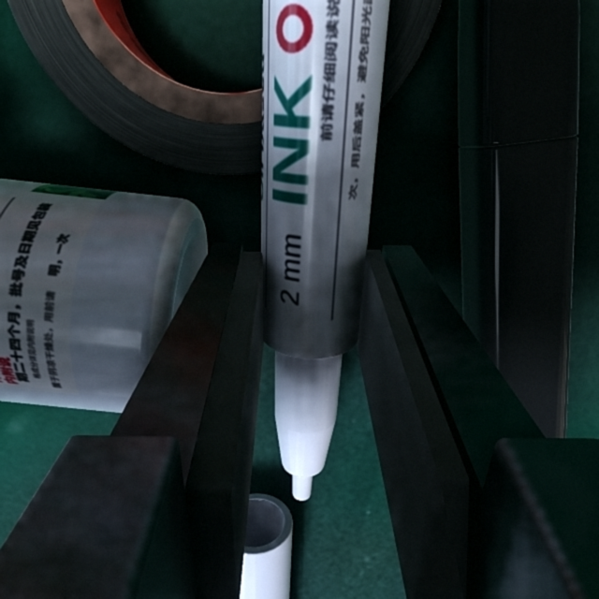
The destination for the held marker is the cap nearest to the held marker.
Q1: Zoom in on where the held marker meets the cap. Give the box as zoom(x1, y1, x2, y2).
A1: zoom(130, 299, 430, 599)
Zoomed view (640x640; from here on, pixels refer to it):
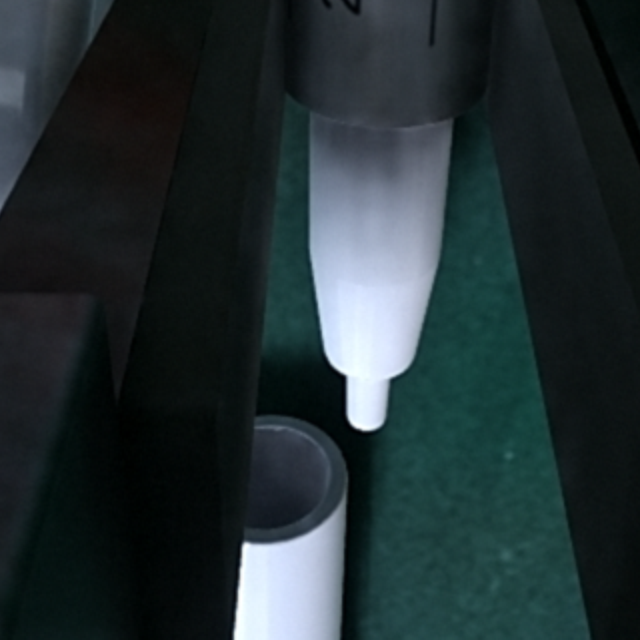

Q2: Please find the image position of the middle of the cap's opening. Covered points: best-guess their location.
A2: [267, 475]

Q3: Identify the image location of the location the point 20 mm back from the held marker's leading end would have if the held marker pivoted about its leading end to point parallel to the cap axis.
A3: [373, 230]

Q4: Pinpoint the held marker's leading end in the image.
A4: [366, 426]

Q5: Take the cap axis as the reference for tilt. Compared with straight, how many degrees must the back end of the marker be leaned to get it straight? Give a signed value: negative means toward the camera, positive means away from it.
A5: -2.5°

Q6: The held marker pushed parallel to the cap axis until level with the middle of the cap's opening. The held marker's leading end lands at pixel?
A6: [362, 531]

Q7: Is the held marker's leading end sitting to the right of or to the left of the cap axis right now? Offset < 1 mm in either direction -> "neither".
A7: right

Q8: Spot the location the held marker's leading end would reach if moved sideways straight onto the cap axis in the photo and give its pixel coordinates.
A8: [266, 371]

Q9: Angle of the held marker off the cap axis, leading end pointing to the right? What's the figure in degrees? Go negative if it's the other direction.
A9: -0.7

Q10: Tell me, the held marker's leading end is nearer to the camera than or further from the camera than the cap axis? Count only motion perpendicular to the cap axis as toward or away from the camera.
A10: nearer

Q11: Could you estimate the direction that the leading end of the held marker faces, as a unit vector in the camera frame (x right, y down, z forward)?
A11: [-0.04, 0.92, 0.39]

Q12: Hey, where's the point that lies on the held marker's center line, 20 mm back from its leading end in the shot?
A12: [376, 223]

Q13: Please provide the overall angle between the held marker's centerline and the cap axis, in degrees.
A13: 2.5
